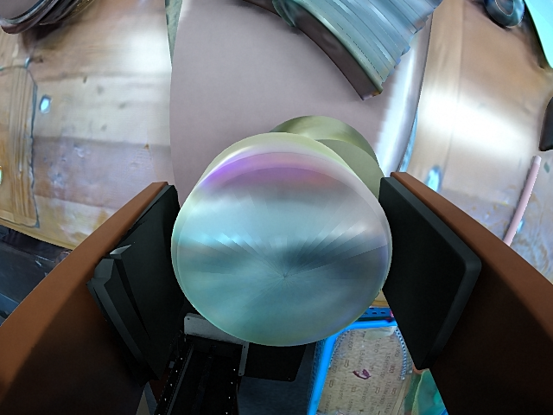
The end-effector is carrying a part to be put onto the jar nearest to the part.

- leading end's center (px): (279, 224)
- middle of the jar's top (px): (329, 202)
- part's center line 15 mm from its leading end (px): (281, 255)
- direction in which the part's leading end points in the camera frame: [-0.02, -0.40, 0.92]
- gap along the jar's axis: 10 mm
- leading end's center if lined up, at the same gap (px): (336, 211)
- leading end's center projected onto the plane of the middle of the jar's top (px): (279, 213)
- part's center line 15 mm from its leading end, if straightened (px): (279, 246)
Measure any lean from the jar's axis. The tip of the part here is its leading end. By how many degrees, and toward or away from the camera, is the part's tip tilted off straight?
9 degrees, toward the camera.
